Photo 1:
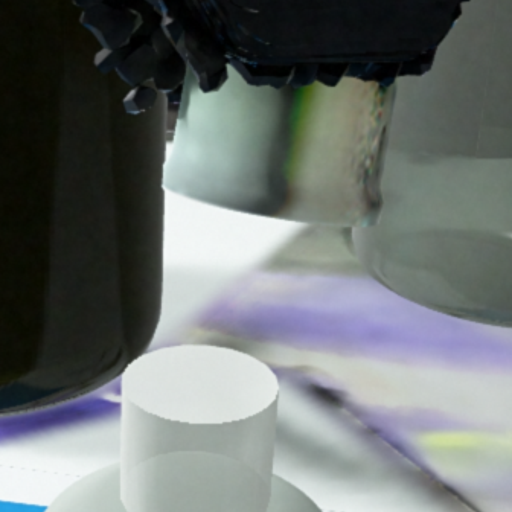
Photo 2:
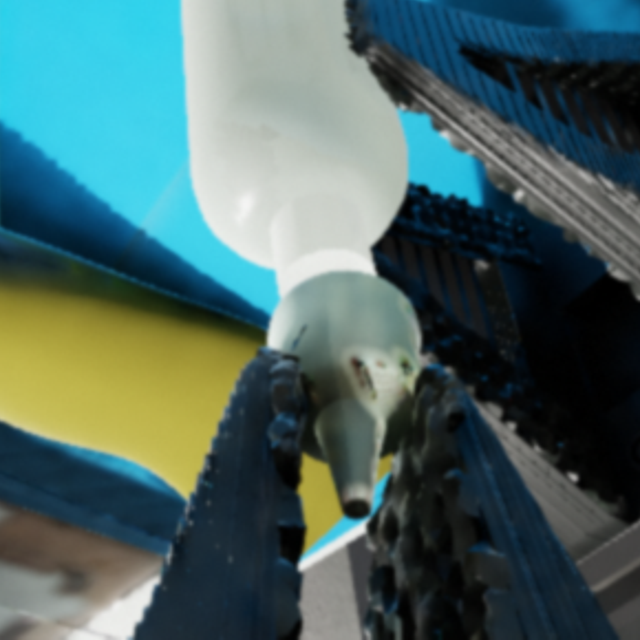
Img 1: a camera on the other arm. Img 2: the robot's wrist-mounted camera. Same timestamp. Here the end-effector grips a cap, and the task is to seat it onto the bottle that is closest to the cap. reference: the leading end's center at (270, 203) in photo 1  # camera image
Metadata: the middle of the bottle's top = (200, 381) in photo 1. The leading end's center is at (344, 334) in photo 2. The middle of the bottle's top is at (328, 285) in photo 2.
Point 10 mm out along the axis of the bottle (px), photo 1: (205, 247)
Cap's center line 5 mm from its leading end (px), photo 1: (283, 128)
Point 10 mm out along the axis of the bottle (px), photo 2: (340, 354)
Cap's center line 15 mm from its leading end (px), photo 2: (350, 435)
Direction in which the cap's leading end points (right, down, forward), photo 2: [-0.06, -0.54, 0.84]
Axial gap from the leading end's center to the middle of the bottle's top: 12.0 mm
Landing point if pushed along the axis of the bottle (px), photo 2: (328, 249)
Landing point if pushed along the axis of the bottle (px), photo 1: (259, 360)

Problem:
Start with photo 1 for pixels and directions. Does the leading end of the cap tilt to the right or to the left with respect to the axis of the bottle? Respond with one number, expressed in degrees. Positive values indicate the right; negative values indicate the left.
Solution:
-6

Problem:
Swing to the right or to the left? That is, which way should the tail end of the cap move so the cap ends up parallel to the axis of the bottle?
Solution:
Left

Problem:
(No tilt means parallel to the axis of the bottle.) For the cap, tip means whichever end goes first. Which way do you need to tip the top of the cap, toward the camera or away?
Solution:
toward

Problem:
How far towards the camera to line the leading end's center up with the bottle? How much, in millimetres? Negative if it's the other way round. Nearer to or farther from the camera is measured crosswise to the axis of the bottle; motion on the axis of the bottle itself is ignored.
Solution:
+3.5

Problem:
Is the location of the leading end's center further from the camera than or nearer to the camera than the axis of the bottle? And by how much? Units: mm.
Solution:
Further, 3.5 mm

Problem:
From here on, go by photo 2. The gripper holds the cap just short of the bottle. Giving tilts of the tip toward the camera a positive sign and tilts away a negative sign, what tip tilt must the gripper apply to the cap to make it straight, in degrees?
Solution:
+14°

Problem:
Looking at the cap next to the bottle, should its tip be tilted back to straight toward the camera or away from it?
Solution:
Its tip should be tilted back toward the camera.
